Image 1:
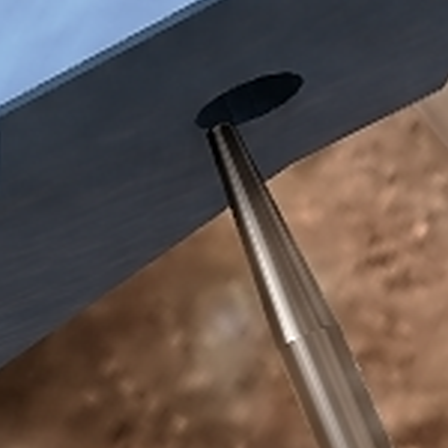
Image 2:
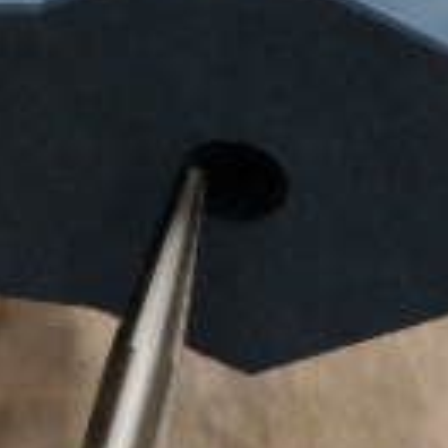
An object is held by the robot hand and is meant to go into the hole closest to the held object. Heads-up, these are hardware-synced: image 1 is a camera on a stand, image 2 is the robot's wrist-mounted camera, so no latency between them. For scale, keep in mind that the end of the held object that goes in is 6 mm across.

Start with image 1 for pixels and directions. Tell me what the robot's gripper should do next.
Move the object 3.4 mm right. Then slide it straight in.
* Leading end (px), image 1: [218, 126]
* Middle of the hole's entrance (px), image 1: [249, 101]
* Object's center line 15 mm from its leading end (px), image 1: [283, 278]
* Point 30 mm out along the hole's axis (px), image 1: [380, 413]
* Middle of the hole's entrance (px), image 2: [232, 182]
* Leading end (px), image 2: [191, 174]
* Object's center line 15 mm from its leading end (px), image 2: [157, 310]
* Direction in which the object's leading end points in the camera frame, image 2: [0.12, -0.60, 0.79]
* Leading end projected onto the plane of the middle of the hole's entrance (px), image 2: [193, 170]
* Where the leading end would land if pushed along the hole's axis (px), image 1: [216, 121]
